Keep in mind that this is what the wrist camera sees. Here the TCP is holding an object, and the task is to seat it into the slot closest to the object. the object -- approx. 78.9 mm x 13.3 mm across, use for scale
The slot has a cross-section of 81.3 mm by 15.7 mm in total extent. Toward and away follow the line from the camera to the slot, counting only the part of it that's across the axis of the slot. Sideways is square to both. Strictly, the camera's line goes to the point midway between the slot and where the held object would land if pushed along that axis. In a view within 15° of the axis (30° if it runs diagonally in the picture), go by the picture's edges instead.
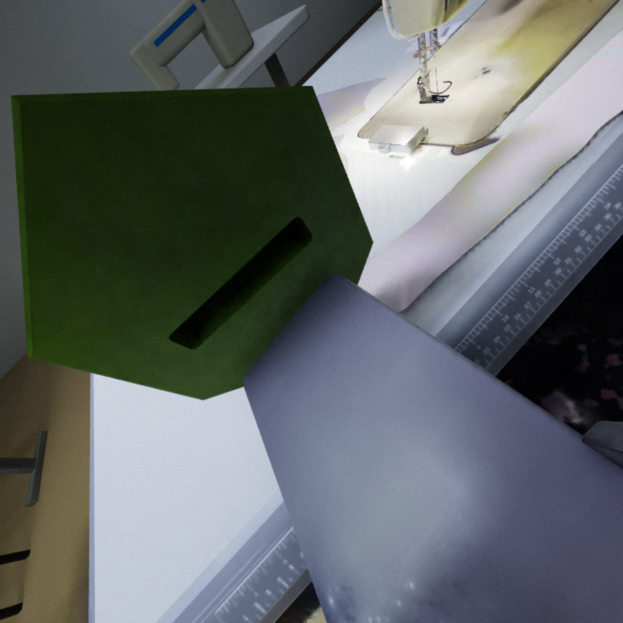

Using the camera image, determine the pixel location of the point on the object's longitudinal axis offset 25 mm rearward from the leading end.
(313, 357)
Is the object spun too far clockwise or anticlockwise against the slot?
anticlockwise
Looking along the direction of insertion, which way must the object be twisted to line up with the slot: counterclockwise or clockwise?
clockwise
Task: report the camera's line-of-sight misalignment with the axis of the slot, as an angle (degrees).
36
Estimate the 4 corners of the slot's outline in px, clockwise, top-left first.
(166, 338), (298, 214), (314, 238), (194, 350)
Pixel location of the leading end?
(292, 329)
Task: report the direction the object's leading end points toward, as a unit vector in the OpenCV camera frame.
[-0.45, -0.48, 0.75]
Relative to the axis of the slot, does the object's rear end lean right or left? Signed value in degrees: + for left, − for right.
0
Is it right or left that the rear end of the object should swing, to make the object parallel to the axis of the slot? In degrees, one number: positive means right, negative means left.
0
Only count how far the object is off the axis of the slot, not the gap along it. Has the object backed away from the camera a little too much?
Yes
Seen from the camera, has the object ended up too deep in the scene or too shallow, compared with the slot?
Too deep
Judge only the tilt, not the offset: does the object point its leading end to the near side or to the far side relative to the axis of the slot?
far side
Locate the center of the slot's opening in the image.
(243, 286)
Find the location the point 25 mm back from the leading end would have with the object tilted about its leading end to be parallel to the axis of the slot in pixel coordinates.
(315, 361)
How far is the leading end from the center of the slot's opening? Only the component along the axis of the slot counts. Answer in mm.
10 mm
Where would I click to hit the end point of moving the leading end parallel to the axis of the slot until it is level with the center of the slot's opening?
(284, 319)
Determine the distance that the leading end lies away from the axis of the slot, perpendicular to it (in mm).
35
